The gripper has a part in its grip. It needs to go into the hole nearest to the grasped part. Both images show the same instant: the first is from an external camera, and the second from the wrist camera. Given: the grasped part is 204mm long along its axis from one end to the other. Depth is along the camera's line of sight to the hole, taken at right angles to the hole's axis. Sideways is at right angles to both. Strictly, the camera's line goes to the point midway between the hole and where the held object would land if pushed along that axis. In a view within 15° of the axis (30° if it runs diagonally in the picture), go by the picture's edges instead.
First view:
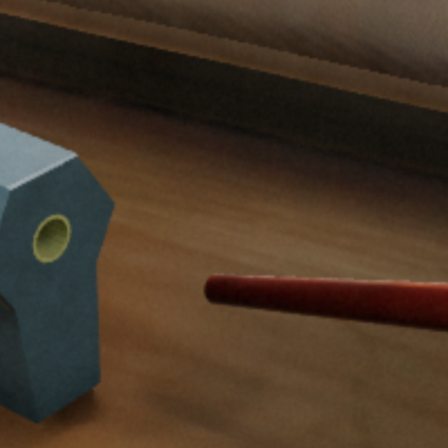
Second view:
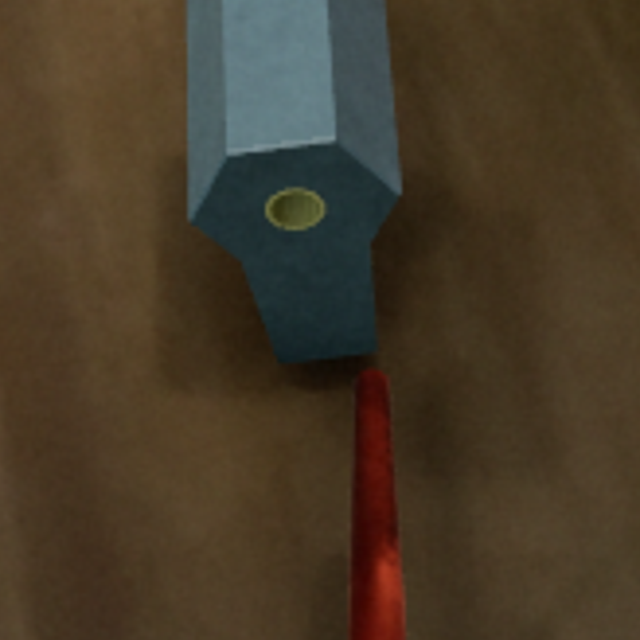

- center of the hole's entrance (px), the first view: (51, 238)
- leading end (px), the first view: (210, 288)
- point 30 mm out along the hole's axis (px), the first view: (234, 318)
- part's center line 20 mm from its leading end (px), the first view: (329, 299)
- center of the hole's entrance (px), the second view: (295, 209)
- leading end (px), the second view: (372, 379)
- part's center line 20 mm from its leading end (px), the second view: (372, 509)
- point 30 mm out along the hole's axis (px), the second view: (307, 452)
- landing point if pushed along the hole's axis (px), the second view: (360, 220)
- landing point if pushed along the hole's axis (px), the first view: (91, 237)
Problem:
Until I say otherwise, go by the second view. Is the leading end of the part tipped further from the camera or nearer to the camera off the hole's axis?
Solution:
further
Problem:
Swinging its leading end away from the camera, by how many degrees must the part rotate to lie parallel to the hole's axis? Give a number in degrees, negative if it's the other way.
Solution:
-17
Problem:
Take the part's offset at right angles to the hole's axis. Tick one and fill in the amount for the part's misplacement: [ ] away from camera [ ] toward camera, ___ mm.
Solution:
Away from camera, 2.3 mm
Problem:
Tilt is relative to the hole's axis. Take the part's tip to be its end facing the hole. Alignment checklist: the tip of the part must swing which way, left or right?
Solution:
left
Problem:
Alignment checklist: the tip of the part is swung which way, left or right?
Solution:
right
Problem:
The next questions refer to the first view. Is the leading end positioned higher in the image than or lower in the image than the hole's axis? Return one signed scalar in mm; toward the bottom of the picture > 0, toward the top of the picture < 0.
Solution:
-2.0
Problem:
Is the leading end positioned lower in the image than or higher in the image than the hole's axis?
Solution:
higher
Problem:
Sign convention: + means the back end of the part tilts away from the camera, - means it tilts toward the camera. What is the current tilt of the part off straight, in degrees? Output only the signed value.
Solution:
-13
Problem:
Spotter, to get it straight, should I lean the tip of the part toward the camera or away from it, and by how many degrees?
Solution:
Toward the camera, 13°
